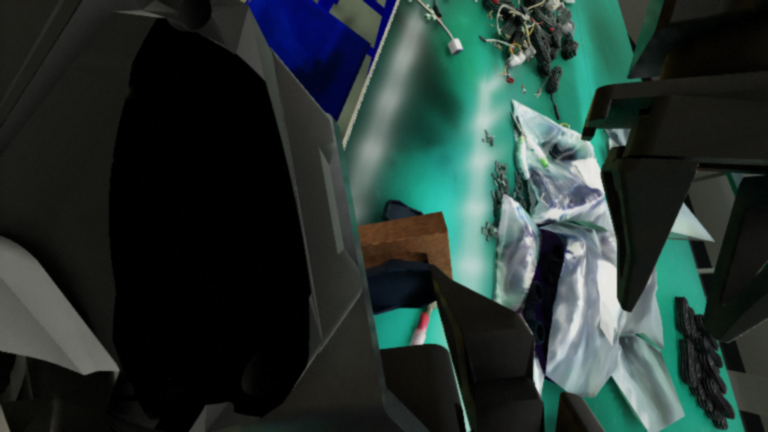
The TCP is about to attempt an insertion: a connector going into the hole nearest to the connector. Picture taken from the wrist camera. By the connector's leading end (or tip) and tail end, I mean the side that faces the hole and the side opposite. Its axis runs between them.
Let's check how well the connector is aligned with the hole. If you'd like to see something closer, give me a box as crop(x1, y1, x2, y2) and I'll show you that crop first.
crop(290, 210, 460, 380)
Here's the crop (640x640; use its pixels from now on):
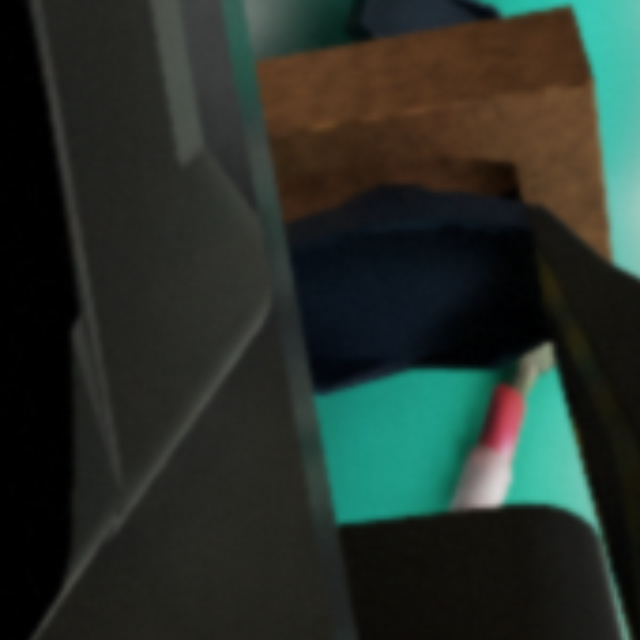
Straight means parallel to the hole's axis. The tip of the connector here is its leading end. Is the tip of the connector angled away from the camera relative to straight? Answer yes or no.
yes
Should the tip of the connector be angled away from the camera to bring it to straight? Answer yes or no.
no
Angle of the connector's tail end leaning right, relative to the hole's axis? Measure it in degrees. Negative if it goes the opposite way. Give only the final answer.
-3
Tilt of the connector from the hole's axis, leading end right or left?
right
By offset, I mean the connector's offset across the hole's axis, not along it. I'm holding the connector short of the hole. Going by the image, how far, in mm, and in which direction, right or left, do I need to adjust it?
3 mm, left
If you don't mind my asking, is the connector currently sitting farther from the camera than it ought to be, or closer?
closer
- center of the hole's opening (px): [380, 223]
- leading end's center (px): [395, 238]
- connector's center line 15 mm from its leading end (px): [392, 281]
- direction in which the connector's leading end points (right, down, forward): [0.08, -0.26, 0.96]
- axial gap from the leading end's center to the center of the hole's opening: 7 mm
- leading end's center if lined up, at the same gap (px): [381, 252]
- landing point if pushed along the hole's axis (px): [395, 208]
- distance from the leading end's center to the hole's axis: 5 mm
